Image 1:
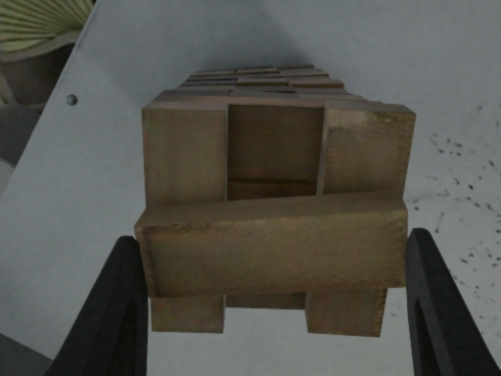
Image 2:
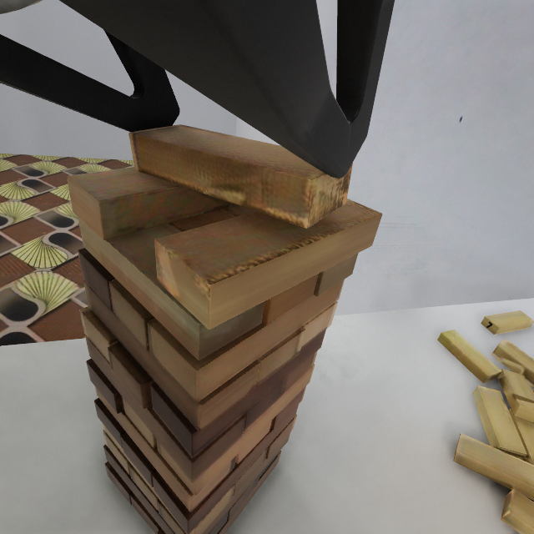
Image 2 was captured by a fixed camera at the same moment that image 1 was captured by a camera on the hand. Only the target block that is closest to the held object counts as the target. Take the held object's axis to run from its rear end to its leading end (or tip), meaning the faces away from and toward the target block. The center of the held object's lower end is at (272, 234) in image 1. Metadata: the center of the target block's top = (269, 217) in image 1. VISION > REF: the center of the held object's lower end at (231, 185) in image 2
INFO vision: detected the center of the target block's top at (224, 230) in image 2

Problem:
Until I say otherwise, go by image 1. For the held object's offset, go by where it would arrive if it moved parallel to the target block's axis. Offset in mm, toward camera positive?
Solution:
2 mm
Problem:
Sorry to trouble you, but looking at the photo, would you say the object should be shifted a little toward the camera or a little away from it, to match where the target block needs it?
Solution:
away
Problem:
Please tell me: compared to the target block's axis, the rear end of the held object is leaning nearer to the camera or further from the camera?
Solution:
Further
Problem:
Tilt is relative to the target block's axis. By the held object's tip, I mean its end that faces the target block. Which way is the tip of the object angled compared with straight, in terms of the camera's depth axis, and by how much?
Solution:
Toward the camera, 2°
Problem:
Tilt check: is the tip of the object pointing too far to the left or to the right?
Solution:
right
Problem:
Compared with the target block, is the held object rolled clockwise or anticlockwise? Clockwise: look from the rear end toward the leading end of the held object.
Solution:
Anticlockwise
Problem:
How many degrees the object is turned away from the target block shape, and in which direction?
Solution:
8° counterclockwise
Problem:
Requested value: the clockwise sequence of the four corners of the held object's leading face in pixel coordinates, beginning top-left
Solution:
(145, 205), (398, 189), (398, 262), (160, 273)
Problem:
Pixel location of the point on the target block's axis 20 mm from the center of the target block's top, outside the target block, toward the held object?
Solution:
(272, 246)
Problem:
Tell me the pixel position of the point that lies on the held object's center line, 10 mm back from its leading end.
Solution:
(270, 252)
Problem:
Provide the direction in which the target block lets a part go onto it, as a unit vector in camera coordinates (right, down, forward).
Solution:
[0.01, -0.34, 0.94]
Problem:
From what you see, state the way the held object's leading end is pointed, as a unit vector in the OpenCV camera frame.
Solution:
[0.09, -0.38, 0.92]
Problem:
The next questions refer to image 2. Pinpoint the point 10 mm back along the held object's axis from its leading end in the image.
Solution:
(231, 153)
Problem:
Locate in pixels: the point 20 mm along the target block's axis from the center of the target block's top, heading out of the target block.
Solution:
(228, 172)
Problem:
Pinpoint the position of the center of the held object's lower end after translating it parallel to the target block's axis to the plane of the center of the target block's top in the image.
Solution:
(228, 229)
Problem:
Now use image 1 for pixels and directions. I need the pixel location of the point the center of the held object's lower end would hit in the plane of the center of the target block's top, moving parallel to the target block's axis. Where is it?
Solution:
(270, 212)
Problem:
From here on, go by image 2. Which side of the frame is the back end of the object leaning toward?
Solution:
Left
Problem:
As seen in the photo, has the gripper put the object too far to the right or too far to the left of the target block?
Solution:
It has put it too far to the right.
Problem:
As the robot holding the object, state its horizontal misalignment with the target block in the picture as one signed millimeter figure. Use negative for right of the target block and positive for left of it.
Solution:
-1 mm
